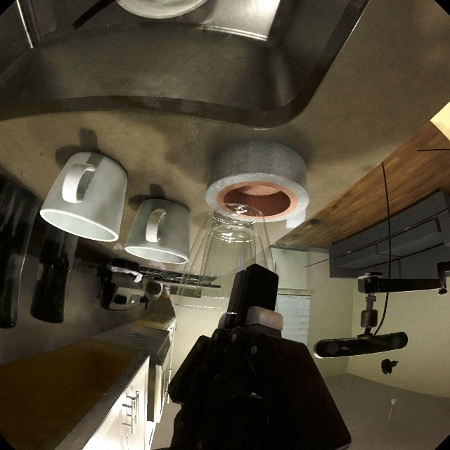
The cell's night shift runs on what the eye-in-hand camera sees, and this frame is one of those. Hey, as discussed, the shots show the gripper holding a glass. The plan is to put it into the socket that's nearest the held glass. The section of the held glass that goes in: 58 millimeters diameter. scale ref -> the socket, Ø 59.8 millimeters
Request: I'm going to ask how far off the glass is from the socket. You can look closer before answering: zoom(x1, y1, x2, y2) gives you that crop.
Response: zoom(120, 110, 330, 320)
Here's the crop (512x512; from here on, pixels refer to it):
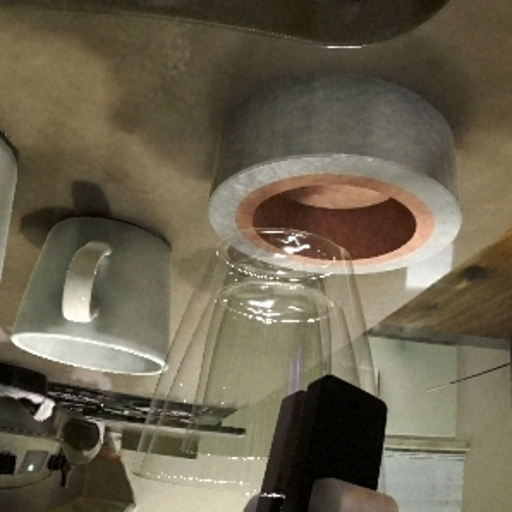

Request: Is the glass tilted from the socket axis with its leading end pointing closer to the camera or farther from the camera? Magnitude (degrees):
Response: 0°

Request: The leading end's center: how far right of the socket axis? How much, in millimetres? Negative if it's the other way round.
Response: -17.9

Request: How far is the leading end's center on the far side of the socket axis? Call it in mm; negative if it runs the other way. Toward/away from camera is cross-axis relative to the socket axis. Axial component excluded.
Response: -9.6

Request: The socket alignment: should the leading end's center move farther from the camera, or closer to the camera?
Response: Farther

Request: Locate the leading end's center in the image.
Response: (280, 255)

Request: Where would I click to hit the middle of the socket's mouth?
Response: (334, 227)

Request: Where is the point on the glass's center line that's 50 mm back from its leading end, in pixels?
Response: (268, 405)

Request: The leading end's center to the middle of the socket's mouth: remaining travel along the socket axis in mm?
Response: 16.6 mm

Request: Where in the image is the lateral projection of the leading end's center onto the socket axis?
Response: (332, 270)

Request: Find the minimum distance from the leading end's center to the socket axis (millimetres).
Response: 20.3 mm
